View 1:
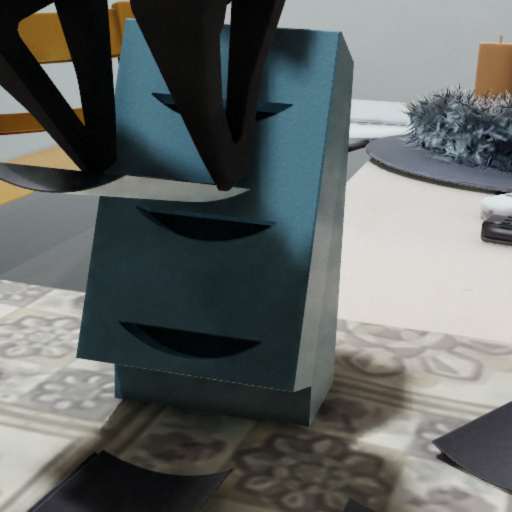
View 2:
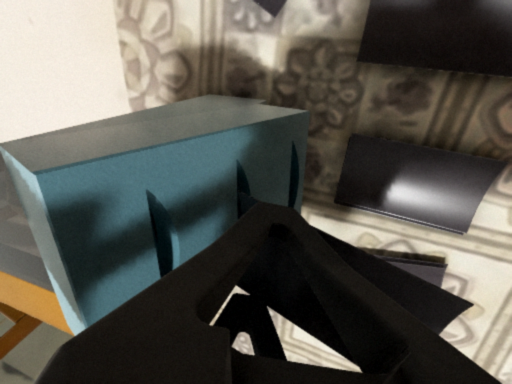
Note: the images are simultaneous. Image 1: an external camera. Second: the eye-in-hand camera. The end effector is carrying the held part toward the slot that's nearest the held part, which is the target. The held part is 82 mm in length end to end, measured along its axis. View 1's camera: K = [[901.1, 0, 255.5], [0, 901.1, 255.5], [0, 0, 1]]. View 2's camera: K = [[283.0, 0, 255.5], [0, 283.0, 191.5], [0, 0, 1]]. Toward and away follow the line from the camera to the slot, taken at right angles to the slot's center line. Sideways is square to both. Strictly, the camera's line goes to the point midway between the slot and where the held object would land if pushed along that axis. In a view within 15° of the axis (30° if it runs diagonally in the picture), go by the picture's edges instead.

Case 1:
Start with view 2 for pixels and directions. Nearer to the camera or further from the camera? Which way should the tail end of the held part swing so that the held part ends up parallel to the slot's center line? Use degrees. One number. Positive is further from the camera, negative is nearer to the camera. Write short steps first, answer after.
Leading end at [236, 235]
30 mm back along its center line: [295, 269]
If it were straight, that would be at [291, 265]
The difference has a component of 6.3 px further from the camera
At about 1.04 px/mm, that's 6.3 / 1.04 = 6.1 mm
Its tail end leans asin(6.1 / 30) = 12° that way, so its leading end points nearer to the camera
So: -12

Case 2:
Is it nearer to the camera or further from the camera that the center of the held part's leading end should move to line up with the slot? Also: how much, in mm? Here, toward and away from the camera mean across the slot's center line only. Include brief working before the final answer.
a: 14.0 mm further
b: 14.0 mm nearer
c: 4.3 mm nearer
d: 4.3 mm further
View 2: leading end at [236, 235], slot at [244, 209]
View 1: leading end at [184, 191], slot at [202, 227]
Let g be the gap along the axis, d the offset away from view 2's camera, and s the offset downward in view 2
s ≈ 12.4 mm
In view 2 it looks 1.5 mm out along the axis: 0.8 g + 0.6 d - 0.03 s = 1.5
In view 1 it looks -9.2 mm across the axis (down is positive): 0.9 d - 0.43 s = -9.2
Solving: g = 5.6 mm, d = -4.3 mm
So: d

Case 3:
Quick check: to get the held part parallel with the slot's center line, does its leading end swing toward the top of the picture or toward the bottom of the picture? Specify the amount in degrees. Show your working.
Leading end at [236, 235]
30 mm back along its center line: [295, 269]
If it were straight, that would be at [291, 265]
The difference has a component of 3.0 px toward the bottom of the picture
At about 2.56 px/mm, that's 3.0 / 2.56 = 1.2 mm
Its tail end leans asin(1.2 / 30) = 2° that way, so its leading end points toward the top of the picture
So: 2 degrees down

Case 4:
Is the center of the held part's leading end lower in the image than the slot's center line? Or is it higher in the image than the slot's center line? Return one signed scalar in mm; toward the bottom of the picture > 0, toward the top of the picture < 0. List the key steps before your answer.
Leading end at [236, 235], slot at [244, 209]
Gap along the axis ≈ 5.6 mm
Pushed straight in, it lands at [227, 231]
Its miss has a component of 26.5 px toward the bottom of the picture
Scale that way ≈ 2.14 px/mm
Offset = 26.5 / 2.14 = 12.4 mm
So: 12.4
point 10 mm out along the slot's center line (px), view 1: [194, 223]
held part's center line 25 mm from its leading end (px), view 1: [149, 188]
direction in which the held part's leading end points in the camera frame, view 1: [0.39, -0.02, 0.92]
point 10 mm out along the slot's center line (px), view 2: [260, 216]
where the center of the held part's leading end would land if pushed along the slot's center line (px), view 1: [189, 194]

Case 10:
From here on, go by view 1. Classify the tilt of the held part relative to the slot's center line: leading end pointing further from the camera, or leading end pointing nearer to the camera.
nearer

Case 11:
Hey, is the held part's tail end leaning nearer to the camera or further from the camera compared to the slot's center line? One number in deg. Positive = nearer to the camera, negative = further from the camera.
-7
